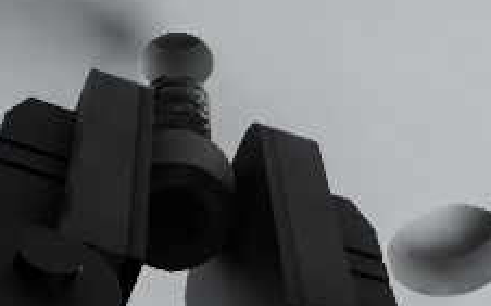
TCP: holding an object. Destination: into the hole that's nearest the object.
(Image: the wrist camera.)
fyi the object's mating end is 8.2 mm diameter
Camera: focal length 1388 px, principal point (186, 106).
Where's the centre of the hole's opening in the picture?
(176, 63)
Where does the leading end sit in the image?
(175, 104)
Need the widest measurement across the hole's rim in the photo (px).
72 px
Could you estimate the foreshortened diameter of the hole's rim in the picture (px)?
58 px
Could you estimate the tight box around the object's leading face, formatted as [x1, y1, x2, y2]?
[140, 72, 209, 135]
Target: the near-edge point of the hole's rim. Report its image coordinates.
(176, 33)
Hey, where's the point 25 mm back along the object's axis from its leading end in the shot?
(173, 202)
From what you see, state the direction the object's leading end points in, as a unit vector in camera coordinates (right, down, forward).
[0.00, -0.41, 0.91]
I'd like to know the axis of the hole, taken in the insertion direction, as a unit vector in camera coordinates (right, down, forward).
[-0.01, -0.60, 0.80]
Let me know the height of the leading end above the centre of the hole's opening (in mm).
8.3 mm
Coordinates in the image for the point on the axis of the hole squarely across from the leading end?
(177, 103)
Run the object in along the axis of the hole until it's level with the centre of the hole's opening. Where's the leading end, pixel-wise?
(174, 64)
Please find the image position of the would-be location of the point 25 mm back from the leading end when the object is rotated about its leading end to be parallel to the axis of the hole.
(176, 247)
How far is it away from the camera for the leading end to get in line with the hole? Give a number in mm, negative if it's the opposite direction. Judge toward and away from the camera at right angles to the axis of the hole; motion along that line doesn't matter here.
-0.1
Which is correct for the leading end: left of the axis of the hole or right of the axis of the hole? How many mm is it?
Left, 0.2 mm
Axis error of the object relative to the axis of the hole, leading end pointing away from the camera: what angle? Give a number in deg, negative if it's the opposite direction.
+13.1
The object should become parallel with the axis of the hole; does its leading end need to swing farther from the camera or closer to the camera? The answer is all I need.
Closer
